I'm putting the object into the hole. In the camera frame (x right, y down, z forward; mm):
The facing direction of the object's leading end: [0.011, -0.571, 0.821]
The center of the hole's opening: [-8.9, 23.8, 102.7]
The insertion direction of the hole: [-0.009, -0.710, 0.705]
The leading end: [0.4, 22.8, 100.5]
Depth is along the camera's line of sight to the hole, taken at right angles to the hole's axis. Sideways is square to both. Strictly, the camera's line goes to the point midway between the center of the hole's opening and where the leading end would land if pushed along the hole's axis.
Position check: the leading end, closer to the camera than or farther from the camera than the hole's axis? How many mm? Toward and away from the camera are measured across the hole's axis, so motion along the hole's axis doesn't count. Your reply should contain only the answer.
3 mm closer
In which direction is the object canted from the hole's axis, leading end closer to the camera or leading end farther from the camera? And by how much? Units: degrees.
10° farther
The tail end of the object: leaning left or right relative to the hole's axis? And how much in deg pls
2° left
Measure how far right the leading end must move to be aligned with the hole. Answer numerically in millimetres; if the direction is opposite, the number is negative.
-9
